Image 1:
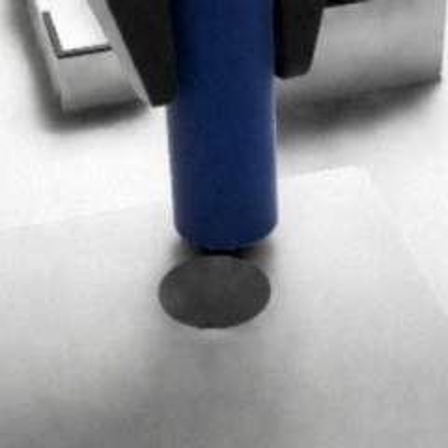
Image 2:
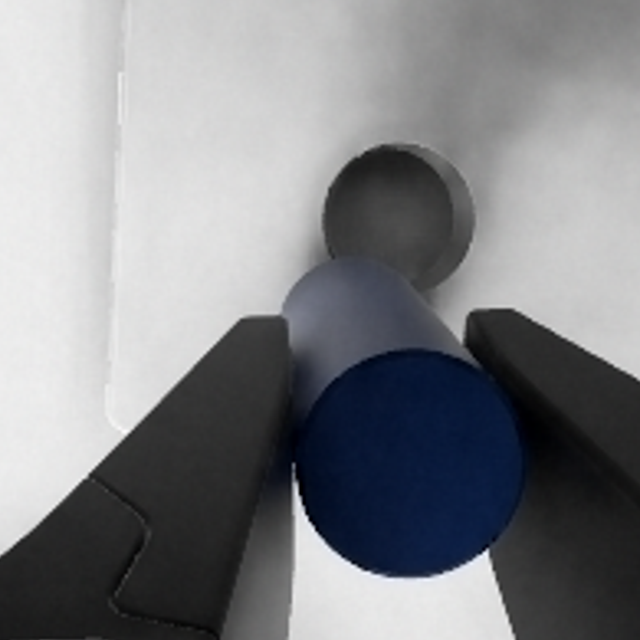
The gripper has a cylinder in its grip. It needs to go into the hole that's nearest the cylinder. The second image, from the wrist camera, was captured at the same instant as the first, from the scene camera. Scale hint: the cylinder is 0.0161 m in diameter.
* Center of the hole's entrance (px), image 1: [214, 290]
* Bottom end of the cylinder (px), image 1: [226, 221]
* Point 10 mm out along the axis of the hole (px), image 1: [212, 238]
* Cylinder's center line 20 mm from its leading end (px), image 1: [219, 107]
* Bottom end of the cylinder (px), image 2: [351, 330]
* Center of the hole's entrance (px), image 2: [399, 218]
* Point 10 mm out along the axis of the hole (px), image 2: [411, 220]
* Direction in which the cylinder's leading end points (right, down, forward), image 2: [-0.06, -0.05, 1.00]
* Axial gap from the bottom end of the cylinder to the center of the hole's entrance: 3 mm
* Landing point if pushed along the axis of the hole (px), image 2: [349, 327]
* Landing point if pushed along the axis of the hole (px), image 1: [226, 236]
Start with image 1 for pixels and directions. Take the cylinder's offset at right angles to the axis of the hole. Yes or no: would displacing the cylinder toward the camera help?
Yes
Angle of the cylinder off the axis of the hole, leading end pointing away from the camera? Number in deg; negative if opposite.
-4
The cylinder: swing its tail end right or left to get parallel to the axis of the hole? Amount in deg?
1 degree right
